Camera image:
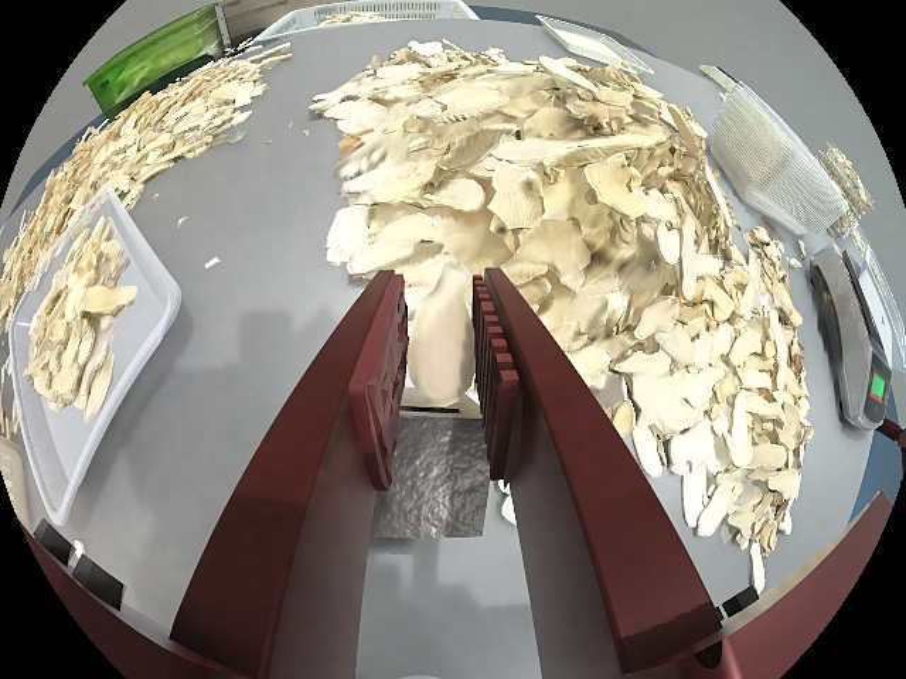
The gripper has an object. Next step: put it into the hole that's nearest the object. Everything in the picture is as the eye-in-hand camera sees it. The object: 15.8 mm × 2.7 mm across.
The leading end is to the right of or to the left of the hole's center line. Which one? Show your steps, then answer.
Leading end at (438, 406), hole at (422, 409)
Gap along the axis ≈ 2.2 mm
Pushed straight in, it lands at (437, 416)
Its miss has a component of 15.5 px to the right
Scale that way ≈ 4.39 px/mm
Offset = 15.5 / 4.39 = 3.5 mm
Answer: Right

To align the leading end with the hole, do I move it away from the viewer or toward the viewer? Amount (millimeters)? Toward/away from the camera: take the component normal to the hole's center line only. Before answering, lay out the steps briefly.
Leading end at (438, 406), hole at (422, 409)
Gap along the axis ≈ 2.2 mm
Pushed straight in, it lands at (437, 416)
Its miss has a component of 5.8 px toward the viewer
Scale that way ≈ 1.0 px/mm
Offset = 5.8 / 1.0 = 5.8 mm
Answer: Away, 5.8 mm

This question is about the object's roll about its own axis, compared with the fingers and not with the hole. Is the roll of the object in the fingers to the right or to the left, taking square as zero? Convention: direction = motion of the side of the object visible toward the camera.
Right

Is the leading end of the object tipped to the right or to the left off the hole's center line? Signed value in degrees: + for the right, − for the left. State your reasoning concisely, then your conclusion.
Leading end at (438, 406)
30 mm back along its center line: (452, 279)
If it were straight, that would be at (450, 269)
The difference has a component of 3.9 px to the right
At about 4.38 px/mm, that's 3.9 / 4.38 = 0.9 mm
Its tail end leans asin(0.9 / 30) = 2° that way, so its leading end points to the left
Answer: -2

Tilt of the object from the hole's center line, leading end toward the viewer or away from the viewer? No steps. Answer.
Toward

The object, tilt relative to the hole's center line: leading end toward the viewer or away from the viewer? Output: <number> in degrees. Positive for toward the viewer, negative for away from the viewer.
+13

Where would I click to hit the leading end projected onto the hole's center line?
(423, 400)

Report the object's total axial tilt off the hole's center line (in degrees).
13°

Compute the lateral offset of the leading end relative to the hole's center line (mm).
6.8 mm
